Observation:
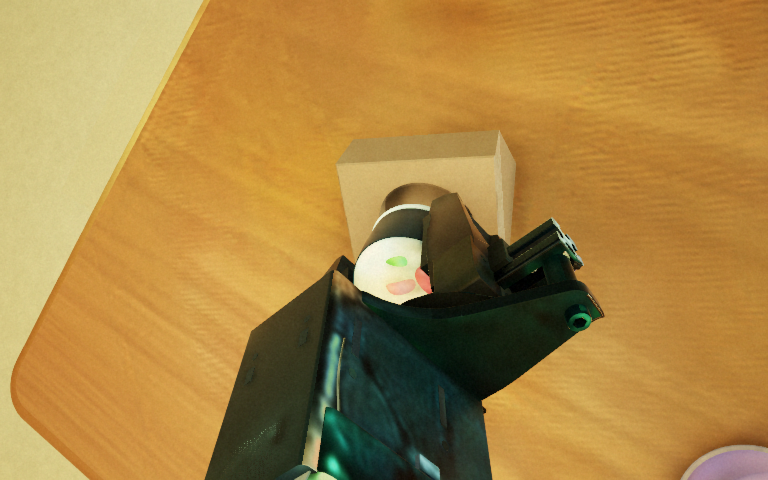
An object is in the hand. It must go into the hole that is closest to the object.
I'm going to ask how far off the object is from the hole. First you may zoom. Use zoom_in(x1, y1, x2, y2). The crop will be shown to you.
zoom_in(350, 130, 560, 340)
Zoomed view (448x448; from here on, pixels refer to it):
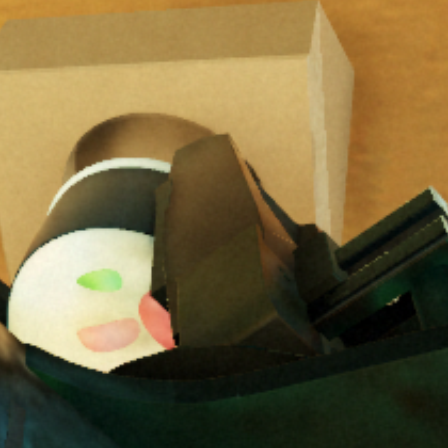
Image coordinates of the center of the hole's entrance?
(163, 207)
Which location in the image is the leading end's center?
(148, 251)
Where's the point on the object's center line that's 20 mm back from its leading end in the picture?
(131, 312)
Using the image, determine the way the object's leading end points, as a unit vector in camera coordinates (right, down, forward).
[0.17, -0.42, 0.89]
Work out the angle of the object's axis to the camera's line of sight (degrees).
26.6
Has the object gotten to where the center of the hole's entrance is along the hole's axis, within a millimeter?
no
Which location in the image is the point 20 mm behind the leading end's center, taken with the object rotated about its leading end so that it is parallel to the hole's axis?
(125, 321)
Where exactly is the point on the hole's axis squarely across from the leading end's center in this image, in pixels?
(149, 250)
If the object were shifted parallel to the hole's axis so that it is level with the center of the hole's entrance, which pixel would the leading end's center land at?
(162, 209)
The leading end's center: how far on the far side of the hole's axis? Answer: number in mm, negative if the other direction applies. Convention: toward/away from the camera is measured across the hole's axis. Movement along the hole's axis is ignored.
0.2
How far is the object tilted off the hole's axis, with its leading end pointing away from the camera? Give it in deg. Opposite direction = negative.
5.4
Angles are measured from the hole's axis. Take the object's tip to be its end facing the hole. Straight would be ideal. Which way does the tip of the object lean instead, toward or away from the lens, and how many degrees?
Away from the lens, 5.4°
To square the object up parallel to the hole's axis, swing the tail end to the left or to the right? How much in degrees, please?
1.1° left
